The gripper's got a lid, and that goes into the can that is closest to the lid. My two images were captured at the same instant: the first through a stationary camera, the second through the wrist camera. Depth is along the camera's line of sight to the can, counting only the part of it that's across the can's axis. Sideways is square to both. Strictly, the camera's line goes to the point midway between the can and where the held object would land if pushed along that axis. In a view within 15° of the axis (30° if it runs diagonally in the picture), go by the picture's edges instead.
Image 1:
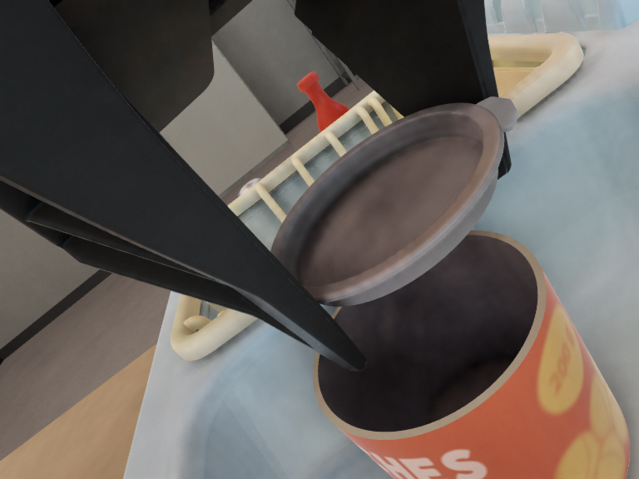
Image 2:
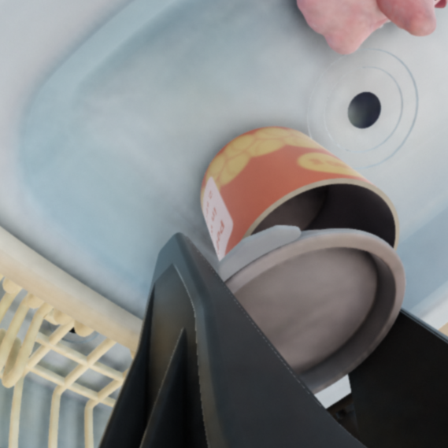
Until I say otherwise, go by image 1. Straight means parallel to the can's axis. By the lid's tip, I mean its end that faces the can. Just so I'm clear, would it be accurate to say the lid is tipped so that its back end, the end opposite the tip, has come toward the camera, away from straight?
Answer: Yes
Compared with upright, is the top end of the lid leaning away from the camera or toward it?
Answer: toward
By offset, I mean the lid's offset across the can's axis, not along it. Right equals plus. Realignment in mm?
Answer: -10.4 mm
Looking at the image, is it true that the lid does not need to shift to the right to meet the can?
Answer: Yes
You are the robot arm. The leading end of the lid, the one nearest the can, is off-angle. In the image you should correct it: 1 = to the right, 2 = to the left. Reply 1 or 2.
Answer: 2
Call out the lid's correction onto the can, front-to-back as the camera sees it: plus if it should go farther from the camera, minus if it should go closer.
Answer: -15.3 mm
